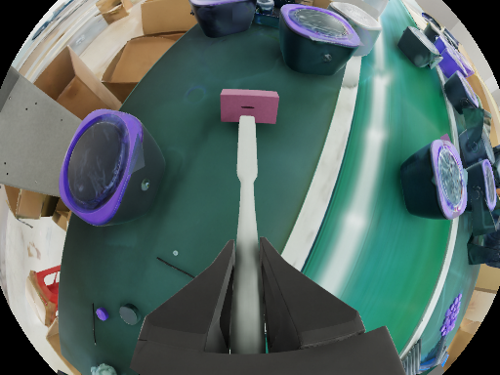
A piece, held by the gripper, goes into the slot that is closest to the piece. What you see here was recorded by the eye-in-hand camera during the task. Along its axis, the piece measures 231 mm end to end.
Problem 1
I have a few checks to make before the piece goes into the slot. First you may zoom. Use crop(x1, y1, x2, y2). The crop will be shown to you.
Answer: crop(210, 70, 310, 170)
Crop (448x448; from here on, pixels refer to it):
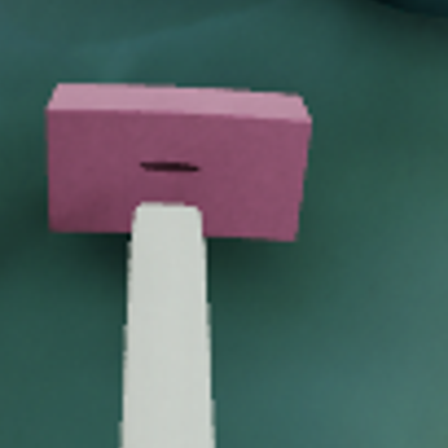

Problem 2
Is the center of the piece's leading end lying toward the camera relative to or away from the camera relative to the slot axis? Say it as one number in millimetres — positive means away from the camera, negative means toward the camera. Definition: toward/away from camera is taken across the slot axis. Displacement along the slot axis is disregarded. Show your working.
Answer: Leading end at [167, 206], slot at [169, 167]
Gap along the axis ≈ 33.2 mm
Pushed straight in, it lands at [168, 162]
Its miss has a component of 4.8 px toward the camera
Scale that way ≈ 3.03 px/mm
Offset = 4.8 / 3.03 = 1.6 mm
Final answer: -1.6

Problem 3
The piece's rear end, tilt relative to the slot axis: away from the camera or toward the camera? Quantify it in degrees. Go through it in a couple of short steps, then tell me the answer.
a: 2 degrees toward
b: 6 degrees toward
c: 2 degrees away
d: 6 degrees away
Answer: Leading end at [167, 206]
50 mm back along its center line: [168, 318]
If it were straight, that would be at [165, 299]
The difference has a component of 18.8 px away from the camera
At about 3.92 px/mm, that's 18.8 / 3.92 = 4.8 mm
Its rear end leans asin(4.8 / 50) = 6° that way, so its leading end points toward the camera
Final answer: d
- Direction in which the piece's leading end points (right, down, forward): [-0.01, -0.78, 0.62]
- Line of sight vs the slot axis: 21 degrees
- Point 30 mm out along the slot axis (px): [168, 206]
